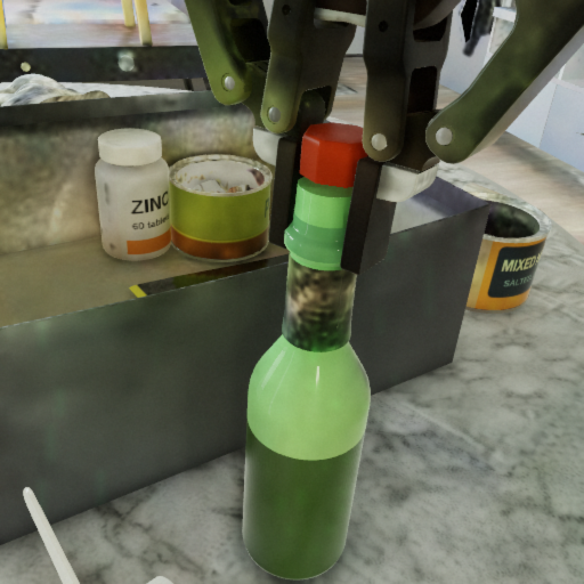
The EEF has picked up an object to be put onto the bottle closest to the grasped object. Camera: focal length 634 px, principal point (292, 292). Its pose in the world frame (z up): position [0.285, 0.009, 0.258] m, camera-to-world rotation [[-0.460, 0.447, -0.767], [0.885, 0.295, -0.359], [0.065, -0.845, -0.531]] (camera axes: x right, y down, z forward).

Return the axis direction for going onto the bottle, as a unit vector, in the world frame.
[0.00, 0.00, -1.00]
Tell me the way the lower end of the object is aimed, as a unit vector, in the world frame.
[0.02, 0.01, -1.00]
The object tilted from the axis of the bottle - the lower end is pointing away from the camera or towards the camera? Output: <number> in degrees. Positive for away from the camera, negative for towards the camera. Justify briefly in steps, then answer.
Lower end at (336, 173)
10 mm back along its center line: (339, 143)
If it were straight, that would be at (339, 143)
The difference has a component of 0.2 px away from the camera
At about 1.04 px/mm, that's 0.2 / 1.04 = 0.2 mm
Its back end leans asin(0.2 / 10) = 1° that way, so its lower end points towards the camera
Answer: -1
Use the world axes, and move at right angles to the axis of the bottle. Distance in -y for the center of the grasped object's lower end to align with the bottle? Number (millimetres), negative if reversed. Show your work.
Move right ≈ -1.4 mm, along [-0.37, 0.93, 0.00]
Move away from the camera ≈ -1.1 mm, along [-0.93, -0.37, 0.00]
y: -1.4 × 0.93 + -1.1 × -0.37 = -0.9 mm
Answer: 0.9
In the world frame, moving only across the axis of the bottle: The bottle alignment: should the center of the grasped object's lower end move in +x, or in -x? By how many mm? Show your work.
Move right ≈ -1.4 mm, along [-0.37, 0.93, 0.00]
Move away from the camera ≈ -1.1 mm, along [-0.93, -0.37, 0.00]
x: -1.4 × -0.37 + -1.1 × -0.93 = 1.5 mm
Answer: +x, 1.5 mm
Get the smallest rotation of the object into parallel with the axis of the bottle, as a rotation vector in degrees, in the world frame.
[0, 1, 0]
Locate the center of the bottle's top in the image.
(331, 183)
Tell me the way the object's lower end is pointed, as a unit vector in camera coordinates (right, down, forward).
[-0.07, 0.85, 0.51]
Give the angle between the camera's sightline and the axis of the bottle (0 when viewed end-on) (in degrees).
68°
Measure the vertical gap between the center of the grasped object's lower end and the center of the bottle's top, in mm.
3.2 mm
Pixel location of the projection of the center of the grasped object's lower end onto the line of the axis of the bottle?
(332, 174)
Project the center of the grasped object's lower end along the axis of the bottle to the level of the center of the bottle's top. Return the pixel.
(335, 182)
